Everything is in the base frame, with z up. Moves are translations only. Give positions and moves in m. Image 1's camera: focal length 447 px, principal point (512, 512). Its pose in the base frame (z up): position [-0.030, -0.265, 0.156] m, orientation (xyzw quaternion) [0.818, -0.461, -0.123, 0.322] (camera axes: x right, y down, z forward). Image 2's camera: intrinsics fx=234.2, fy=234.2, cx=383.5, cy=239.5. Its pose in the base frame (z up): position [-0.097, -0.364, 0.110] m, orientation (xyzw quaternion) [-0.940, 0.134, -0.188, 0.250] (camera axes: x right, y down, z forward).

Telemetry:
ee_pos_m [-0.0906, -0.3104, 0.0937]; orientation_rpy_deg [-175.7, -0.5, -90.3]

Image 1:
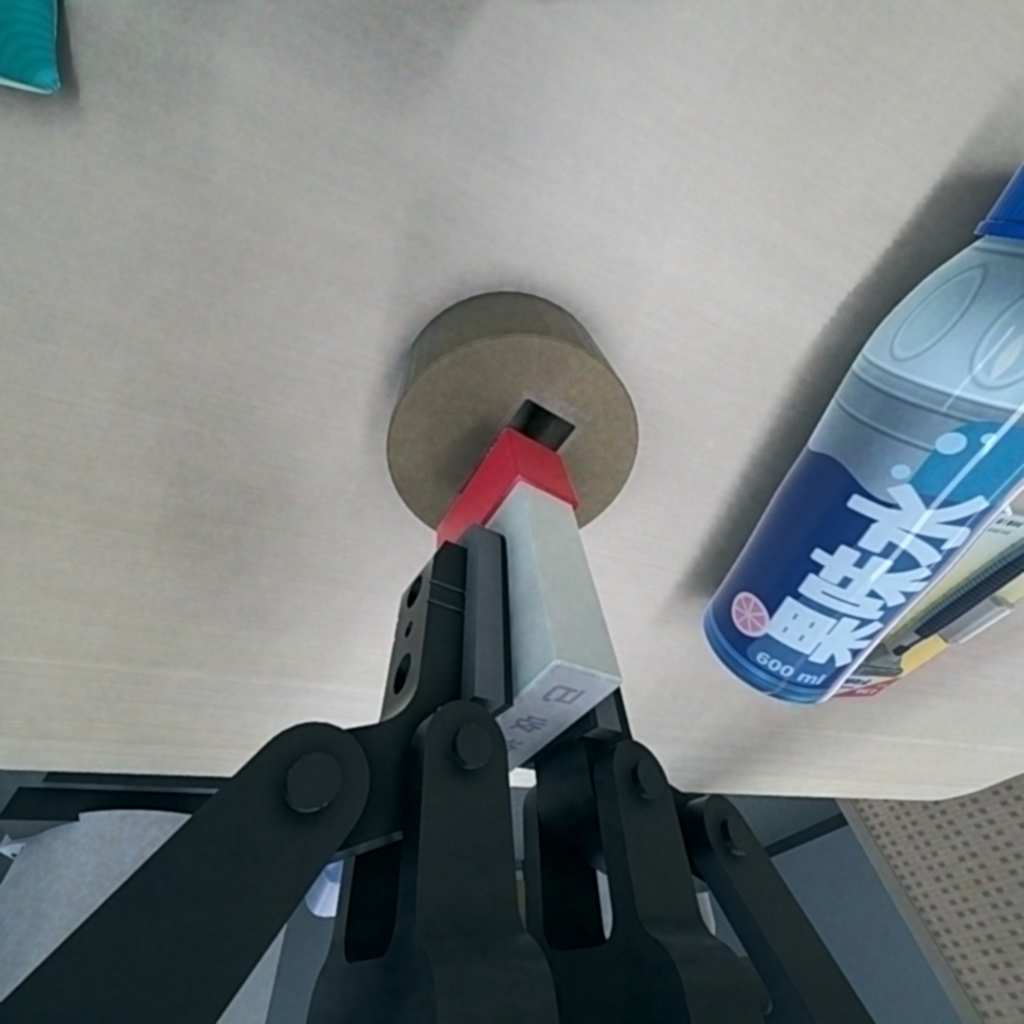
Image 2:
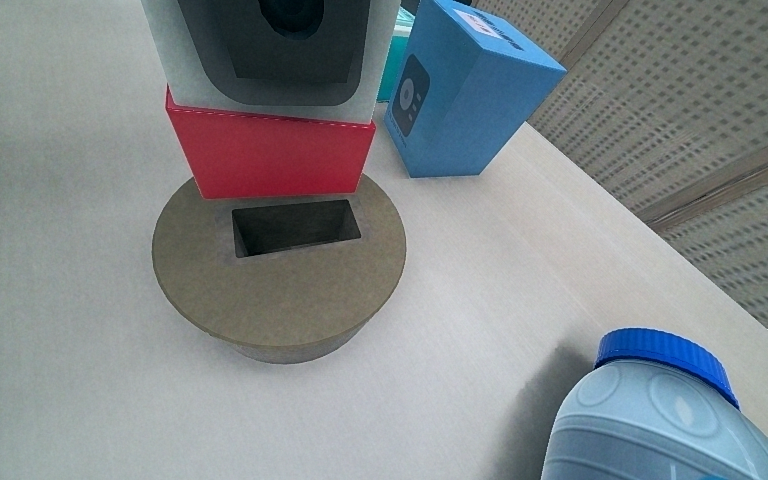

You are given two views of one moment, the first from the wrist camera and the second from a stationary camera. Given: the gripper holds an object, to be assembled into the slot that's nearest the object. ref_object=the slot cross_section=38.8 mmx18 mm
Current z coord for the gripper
0.0937 m
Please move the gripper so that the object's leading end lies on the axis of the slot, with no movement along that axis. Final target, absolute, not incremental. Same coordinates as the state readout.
[-0.0875, -0.3168, 0.0937]
